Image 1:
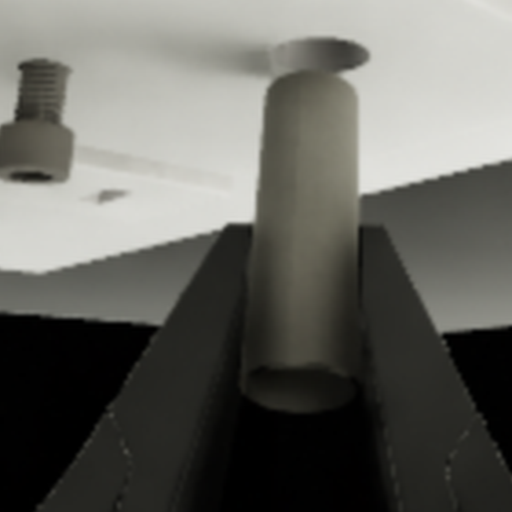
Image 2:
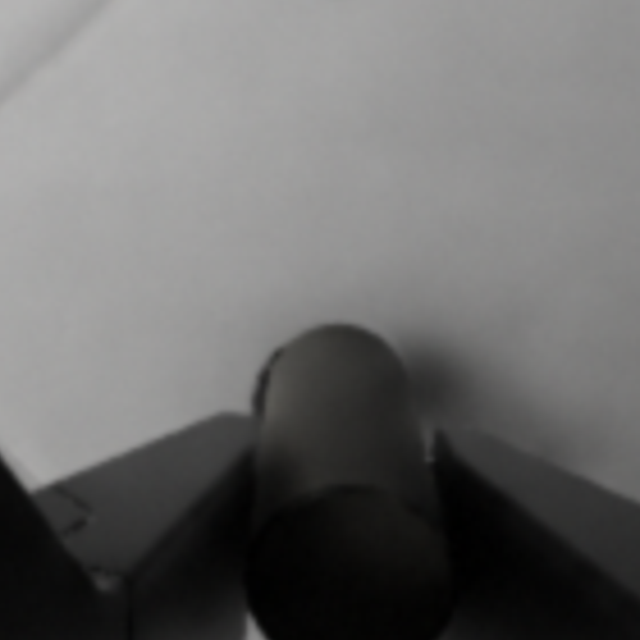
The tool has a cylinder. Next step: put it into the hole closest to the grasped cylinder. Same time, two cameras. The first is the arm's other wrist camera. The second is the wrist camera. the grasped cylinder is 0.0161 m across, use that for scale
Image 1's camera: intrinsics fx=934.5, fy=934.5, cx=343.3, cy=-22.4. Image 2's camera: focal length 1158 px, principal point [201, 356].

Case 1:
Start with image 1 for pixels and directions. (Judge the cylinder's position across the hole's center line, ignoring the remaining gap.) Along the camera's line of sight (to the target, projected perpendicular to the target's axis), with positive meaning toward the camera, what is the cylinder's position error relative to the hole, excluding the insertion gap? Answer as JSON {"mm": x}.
{"mm": -1.6}

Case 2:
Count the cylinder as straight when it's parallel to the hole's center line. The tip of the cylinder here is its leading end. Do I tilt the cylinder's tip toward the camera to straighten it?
Yes.

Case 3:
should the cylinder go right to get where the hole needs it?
yes
